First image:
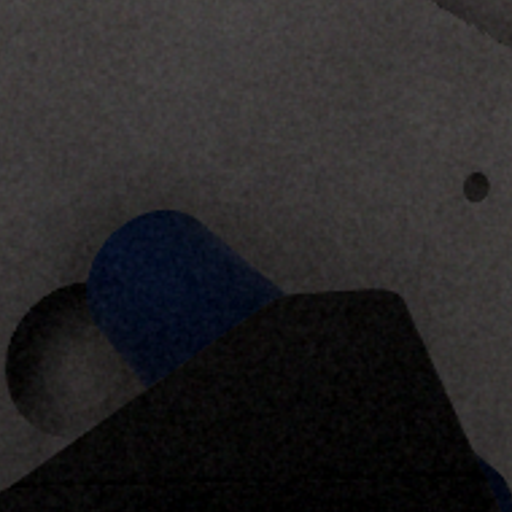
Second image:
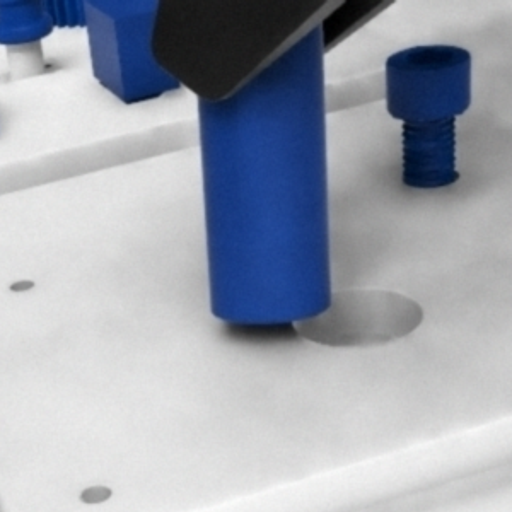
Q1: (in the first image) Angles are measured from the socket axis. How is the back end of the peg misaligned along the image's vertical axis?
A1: Tilted down
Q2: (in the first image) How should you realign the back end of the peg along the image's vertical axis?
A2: Tilt it up
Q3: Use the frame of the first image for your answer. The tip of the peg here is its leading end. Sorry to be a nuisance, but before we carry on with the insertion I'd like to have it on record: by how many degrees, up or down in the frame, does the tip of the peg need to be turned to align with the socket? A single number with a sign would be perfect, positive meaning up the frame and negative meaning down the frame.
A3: -11°
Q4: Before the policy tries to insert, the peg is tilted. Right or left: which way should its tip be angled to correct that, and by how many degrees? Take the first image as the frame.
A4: Right, 7 degrees
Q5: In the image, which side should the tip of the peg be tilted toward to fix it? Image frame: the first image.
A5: Right
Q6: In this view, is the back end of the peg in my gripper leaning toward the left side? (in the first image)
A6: No
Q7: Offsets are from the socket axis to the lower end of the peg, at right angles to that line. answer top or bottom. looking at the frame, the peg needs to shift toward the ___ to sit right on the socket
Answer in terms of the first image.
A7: bottom
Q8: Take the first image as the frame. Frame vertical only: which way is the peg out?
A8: Toward the top
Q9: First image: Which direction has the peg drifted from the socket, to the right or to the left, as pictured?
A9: It has drifted to the right.
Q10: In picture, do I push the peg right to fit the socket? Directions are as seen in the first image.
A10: No
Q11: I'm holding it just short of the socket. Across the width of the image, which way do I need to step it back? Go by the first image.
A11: To the left.
